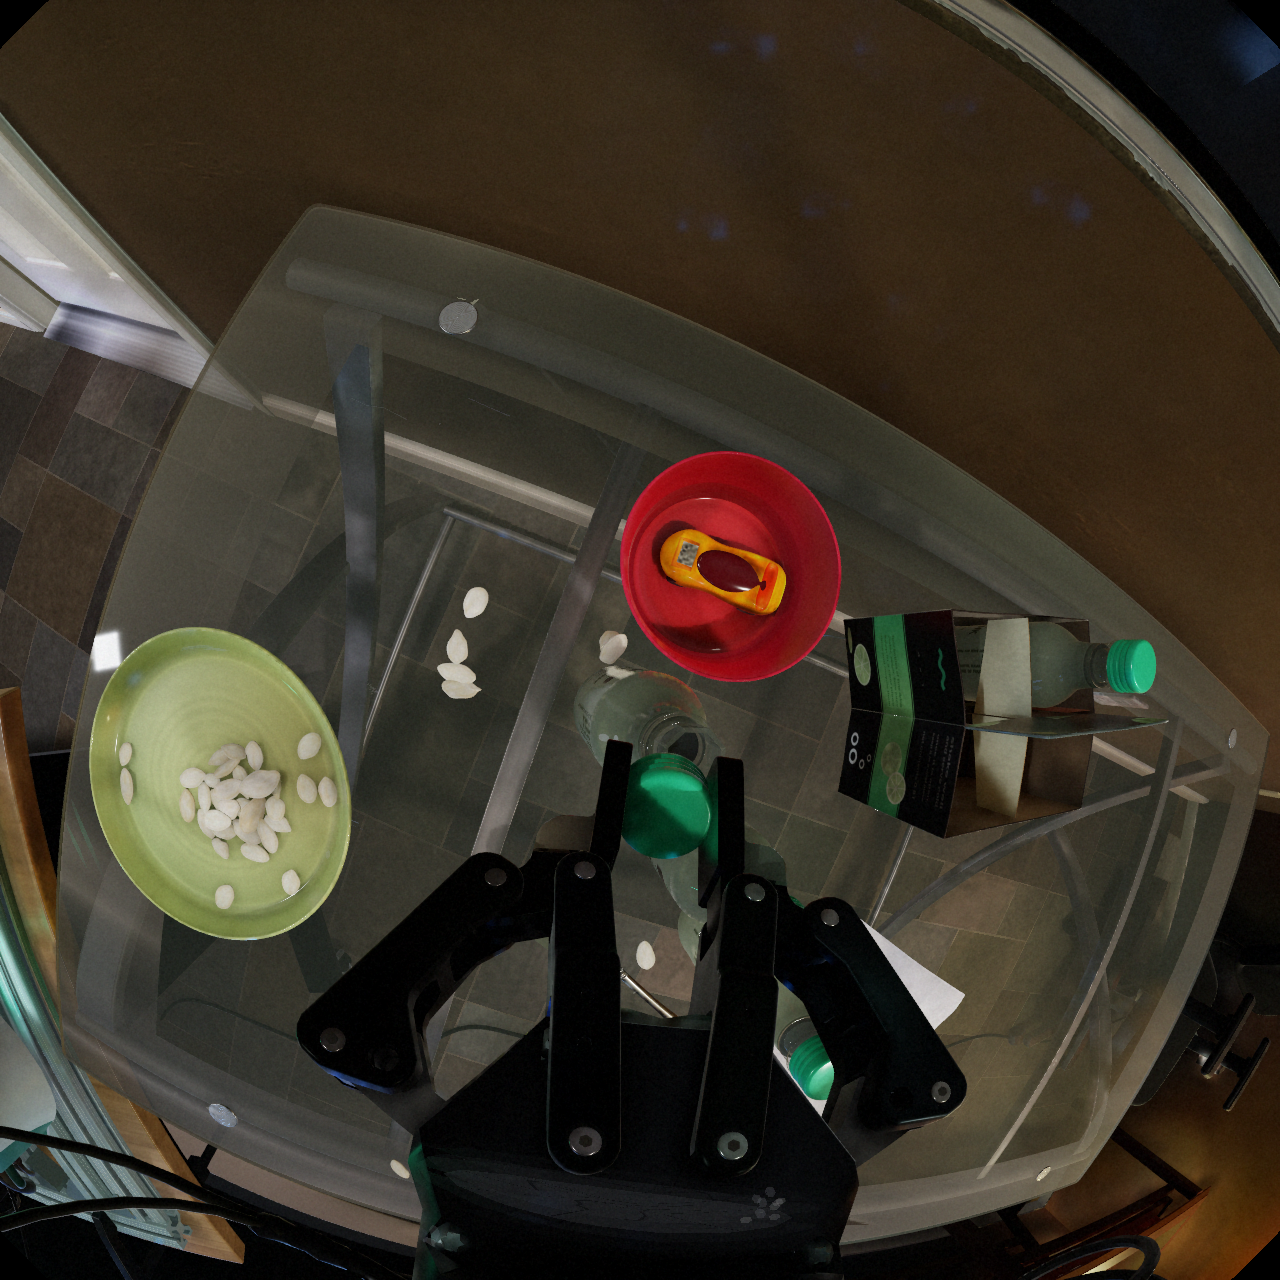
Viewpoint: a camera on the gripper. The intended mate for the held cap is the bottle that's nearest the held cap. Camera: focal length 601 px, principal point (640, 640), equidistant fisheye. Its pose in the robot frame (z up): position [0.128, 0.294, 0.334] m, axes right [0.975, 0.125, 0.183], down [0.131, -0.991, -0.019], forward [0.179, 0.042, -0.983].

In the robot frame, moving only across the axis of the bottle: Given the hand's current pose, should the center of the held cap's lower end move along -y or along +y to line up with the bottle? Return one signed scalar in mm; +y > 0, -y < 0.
10
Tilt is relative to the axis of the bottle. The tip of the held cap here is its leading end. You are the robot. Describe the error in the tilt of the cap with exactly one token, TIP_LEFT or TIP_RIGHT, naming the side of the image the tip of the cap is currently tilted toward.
TIP_RIGHT
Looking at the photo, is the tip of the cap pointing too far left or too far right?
It's pointing too far right.
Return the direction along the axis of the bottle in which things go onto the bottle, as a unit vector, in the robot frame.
[0.00, 0.00, -1.00]
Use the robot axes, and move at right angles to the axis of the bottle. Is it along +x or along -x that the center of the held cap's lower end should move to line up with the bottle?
+x
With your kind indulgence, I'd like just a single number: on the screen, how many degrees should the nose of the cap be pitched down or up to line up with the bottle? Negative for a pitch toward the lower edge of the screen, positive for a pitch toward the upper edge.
-9°
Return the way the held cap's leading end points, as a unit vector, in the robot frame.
[0.14, 0.17, -0.98]
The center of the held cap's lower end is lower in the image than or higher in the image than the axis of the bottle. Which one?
lower
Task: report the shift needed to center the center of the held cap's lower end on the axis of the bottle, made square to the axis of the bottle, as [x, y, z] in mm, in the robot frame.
[9.9, 9.7, 0.0]
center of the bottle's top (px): (694, 759)
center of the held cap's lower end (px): (662, 794)
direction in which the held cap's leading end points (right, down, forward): [-0.02, -0.13, 0.99]
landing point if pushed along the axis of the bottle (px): (657, 789)
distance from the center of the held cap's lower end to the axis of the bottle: 14 mm
